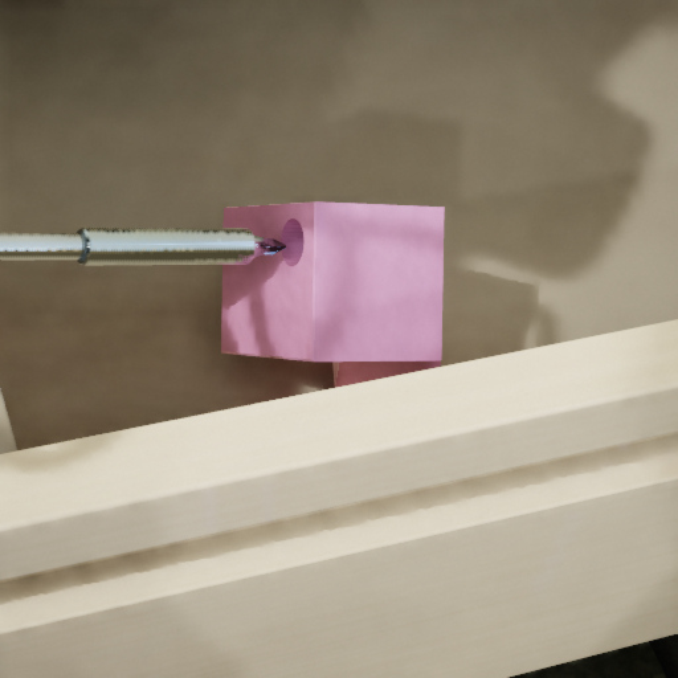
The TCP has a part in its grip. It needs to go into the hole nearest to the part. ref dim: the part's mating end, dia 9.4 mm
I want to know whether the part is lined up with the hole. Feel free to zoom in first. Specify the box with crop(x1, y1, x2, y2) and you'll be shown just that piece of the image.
crop(180, 180, 330, 330)
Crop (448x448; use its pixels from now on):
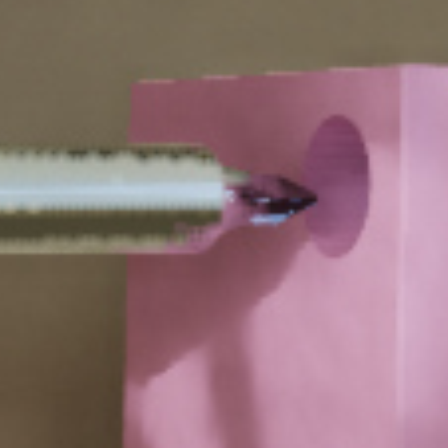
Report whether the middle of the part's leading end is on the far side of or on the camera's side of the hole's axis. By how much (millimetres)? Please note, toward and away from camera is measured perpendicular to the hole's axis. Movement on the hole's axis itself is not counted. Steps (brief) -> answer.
Leading end at (314, 198), hole at (335, 186)
Gap along the axis ≈ 0.5 mm
Pushed straight in, it lands at (320, 198)
Its miss has a component of 15.3 px away from the camera
Scale that way ≈ 5.43 px/mm
Offset = 15.3 / 5.43 = 2.8 mm
Final answer: 2.8 mm to the far side
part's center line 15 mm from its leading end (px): (163, 198)
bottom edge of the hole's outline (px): (333, 259)
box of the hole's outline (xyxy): [301, 114, 370, 259]
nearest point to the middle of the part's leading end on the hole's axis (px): (330, 186)
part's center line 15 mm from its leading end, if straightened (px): (162, 194)
